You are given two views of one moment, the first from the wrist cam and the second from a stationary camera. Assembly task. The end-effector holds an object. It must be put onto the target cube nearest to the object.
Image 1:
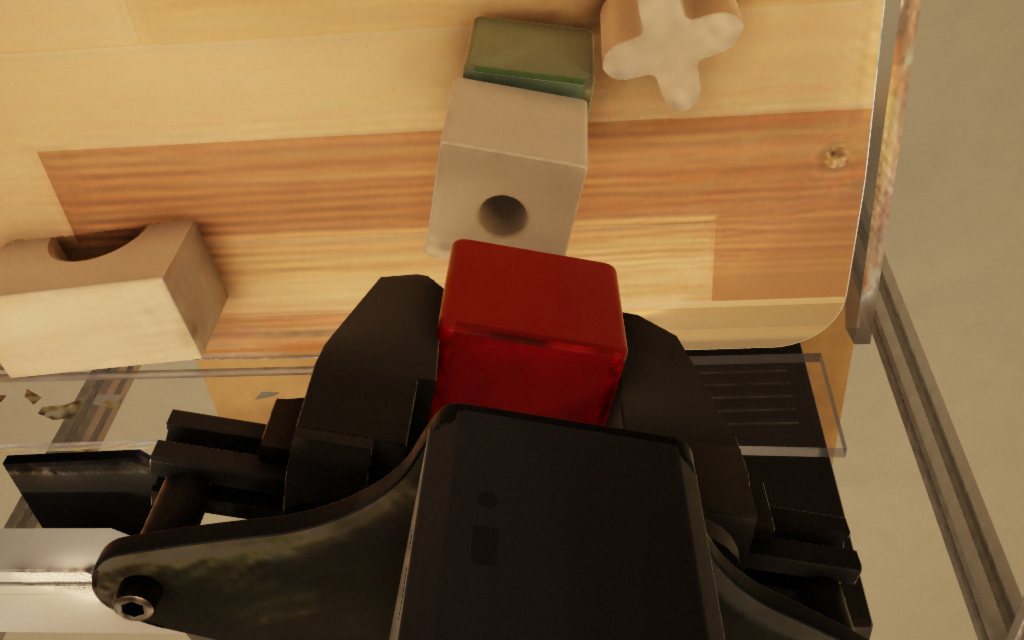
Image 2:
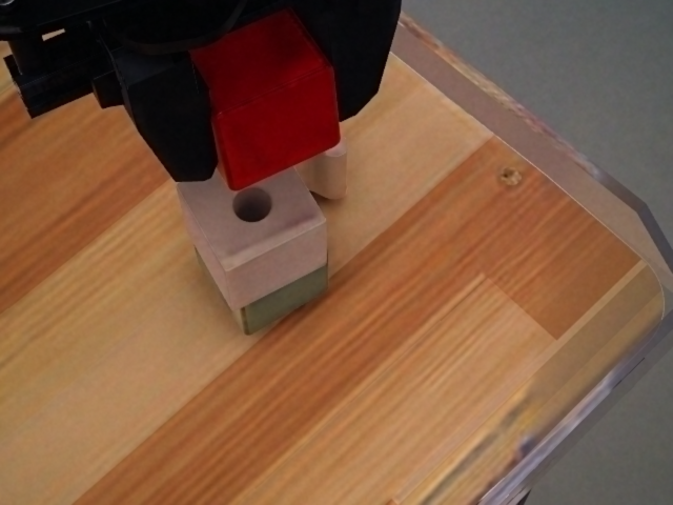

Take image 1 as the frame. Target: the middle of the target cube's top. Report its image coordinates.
x=502, y=214
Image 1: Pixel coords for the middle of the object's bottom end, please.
x=519, y=319
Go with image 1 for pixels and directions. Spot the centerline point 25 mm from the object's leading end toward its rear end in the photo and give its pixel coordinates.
x=517, y=400
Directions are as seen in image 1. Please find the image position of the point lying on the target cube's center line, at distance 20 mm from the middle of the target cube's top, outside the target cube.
x=496, y=272
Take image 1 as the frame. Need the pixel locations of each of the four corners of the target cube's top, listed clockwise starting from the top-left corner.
x=438, y=141, x=589, y=167, x=560, y=281, x=423, y=258
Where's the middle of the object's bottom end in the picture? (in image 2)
x=259, y=126
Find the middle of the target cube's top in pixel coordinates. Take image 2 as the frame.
x=250, y=201
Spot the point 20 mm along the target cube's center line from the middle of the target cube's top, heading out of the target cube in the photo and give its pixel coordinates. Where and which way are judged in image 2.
x=245, y=164
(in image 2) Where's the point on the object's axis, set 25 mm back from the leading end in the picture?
x=247, y=57
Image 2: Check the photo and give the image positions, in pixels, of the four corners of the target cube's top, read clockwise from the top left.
x=173, y=183, x=275, y=133, x=329, y=219, x=224, y=272
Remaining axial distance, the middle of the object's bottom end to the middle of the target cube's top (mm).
33.6 mm
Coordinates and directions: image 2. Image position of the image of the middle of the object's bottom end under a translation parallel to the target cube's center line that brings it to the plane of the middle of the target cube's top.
x=267, y=191
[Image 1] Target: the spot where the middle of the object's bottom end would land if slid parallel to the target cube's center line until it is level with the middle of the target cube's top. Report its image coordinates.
x=527, y=216
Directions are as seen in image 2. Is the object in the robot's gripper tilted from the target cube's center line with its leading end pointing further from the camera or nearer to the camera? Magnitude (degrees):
nearer, 8.1 deg
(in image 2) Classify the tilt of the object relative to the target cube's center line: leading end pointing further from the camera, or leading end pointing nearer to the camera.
nearer
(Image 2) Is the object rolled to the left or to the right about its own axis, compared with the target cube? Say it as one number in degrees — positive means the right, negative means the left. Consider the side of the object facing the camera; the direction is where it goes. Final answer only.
-1.2
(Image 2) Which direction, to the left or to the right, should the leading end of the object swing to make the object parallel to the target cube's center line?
left
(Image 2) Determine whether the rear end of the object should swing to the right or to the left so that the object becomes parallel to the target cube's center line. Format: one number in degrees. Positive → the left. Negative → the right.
-2.4
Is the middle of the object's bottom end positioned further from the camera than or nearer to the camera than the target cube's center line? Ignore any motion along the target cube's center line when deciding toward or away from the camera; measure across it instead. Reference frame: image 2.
further
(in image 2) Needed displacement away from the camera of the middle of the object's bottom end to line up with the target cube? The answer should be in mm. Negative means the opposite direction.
-2.4
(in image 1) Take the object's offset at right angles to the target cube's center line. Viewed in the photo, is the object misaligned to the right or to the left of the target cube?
Right
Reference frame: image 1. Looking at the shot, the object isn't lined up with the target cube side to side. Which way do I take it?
Left
